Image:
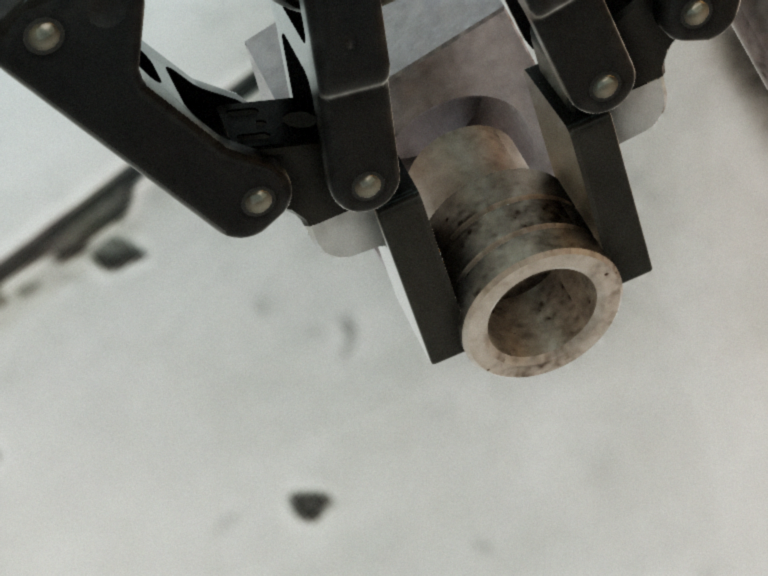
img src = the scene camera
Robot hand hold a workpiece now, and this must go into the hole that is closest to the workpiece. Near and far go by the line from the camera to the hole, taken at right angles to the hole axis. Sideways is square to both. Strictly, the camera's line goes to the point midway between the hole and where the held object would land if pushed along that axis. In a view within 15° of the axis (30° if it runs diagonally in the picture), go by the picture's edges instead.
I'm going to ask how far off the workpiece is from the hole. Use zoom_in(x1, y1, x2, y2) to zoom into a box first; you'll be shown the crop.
zoom_in(290, 30, 650, 390)
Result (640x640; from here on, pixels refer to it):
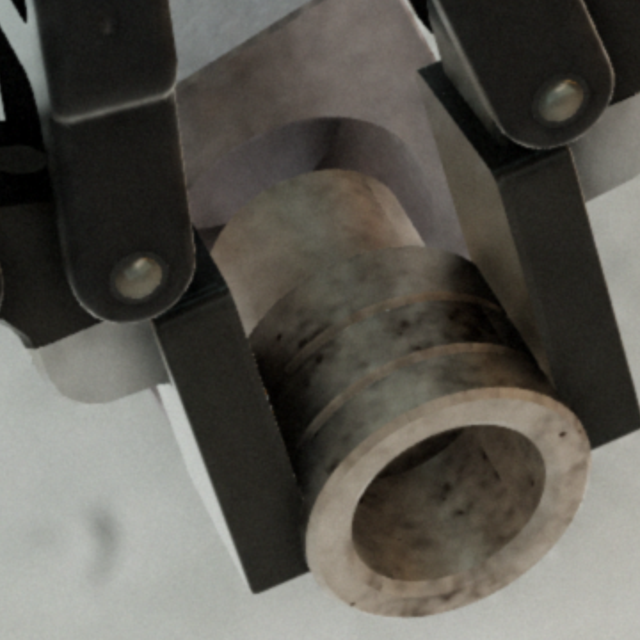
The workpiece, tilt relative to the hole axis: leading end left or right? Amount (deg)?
Right, 1.4°
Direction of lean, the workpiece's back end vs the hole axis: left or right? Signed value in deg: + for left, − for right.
1.4
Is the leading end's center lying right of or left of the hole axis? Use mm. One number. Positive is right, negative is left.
0.0
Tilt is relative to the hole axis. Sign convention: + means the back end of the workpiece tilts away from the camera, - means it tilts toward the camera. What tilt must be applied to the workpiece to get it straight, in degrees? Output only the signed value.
-2.8
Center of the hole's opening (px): (297,239)
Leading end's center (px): (303,250)
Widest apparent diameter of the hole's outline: 292 px
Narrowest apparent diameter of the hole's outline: 216 px
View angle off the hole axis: 42.0°
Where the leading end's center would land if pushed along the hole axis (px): (295,237)
